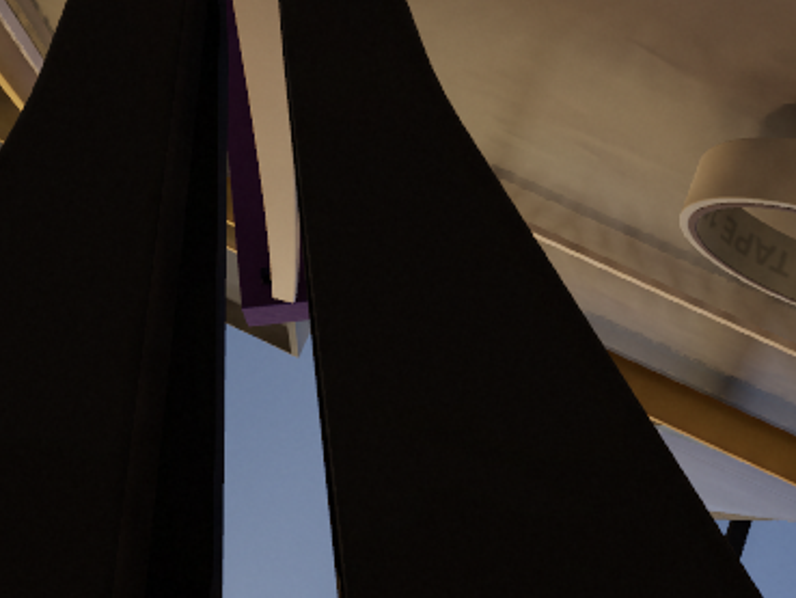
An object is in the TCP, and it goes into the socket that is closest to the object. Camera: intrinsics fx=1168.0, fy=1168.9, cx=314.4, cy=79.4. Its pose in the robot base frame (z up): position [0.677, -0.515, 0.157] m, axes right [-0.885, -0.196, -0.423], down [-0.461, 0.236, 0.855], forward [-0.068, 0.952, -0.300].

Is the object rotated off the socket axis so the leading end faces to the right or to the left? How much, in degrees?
0°
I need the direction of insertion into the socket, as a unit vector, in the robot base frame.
[-0.21, 0.98, 0.00]
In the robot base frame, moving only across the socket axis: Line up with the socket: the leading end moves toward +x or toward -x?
+x
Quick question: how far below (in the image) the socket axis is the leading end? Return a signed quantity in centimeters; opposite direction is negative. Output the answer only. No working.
0.55
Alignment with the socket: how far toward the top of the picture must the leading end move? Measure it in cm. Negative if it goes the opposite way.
0.55
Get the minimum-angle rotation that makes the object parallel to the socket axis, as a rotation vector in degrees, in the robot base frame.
[-1, 0, 0]
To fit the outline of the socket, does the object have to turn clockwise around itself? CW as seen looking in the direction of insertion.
No
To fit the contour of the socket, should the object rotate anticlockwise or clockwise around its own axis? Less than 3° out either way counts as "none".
Anticlockwise
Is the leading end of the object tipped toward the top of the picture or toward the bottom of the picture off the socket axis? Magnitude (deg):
Down, 1°
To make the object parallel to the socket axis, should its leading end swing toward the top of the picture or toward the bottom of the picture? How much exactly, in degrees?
Up, 1°
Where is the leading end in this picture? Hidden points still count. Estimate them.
(284, 294)
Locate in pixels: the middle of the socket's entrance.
(274, 274)
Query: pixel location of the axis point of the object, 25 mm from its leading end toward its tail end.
(282, 276)
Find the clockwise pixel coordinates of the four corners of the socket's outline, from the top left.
(259, 267), (287, 264), (289, 281), (261, 284)
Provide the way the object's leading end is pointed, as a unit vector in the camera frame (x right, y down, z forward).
[-0.01, 0.34, 0.94]
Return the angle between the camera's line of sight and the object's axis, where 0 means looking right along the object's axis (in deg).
10°
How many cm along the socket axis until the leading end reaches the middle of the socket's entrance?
Can't tell exactly from nearly end-on: roughly 0.00 to 0.70 cm. A look from the side would settle it.
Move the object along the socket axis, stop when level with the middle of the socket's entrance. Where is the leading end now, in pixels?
(284, 296)
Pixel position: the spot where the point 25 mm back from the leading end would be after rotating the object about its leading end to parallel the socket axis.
(282, 277)
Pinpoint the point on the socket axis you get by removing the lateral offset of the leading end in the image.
(274, 272)
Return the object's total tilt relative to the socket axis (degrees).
1°
